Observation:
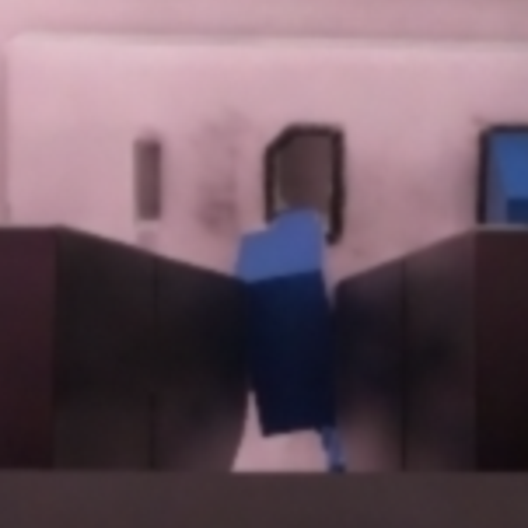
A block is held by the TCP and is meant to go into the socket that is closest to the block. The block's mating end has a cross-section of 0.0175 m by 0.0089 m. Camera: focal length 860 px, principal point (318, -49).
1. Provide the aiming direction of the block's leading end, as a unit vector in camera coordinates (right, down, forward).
[0.00, -0.10, 1.00]

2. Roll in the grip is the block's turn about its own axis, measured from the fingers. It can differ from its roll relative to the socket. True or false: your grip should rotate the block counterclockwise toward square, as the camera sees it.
False

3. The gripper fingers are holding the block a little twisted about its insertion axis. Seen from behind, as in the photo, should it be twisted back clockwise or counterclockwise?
Clockwise

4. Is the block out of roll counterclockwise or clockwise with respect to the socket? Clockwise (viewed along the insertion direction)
counterclockwise

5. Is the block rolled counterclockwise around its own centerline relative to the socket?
yes

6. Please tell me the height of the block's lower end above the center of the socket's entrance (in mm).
22.1

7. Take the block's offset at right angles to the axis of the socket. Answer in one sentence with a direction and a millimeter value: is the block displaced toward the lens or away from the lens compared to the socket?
It is displaced 3.8 mm away from the lens.

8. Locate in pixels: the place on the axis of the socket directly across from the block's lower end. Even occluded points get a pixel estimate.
(301, 239)

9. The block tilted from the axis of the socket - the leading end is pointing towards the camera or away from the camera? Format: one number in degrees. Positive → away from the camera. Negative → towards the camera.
1

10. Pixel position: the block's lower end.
(297, 262)

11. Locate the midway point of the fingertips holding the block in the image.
(303, 315)

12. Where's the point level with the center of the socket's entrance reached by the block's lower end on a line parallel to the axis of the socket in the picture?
(300, 204)
